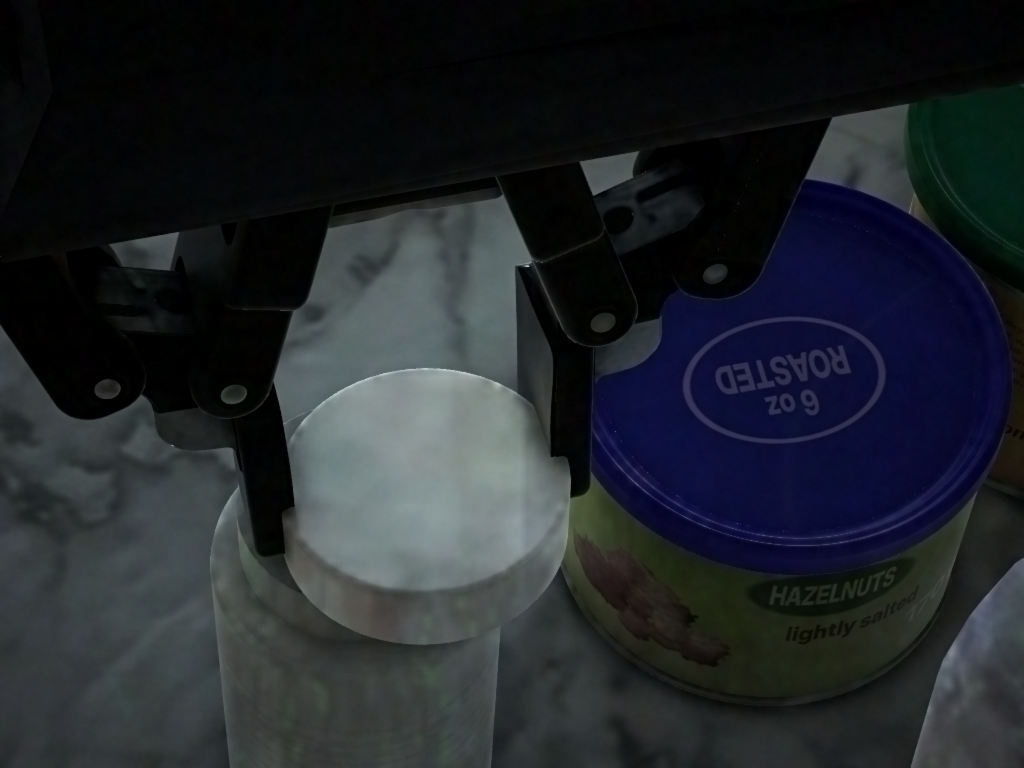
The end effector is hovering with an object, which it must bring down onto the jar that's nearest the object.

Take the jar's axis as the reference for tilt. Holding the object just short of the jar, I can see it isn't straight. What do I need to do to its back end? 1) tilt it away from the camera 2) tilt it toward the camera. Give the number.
2

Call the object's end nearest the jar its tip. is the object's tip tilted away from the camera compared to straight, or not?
no

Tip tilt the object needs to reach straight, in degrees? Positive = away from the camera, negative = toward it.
+4°

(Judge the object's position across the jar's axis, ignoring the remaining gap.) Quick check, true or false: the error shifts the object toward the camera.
True

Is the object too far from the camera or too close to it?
Too close to the camera, by 9.6 mm.

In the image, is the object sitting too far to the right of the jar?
Yes

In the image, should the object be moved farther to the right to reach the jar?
No

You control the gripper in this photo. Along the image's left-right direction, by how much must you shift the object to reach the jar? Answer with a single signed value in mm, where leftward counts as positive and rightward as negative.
+11.4 mm
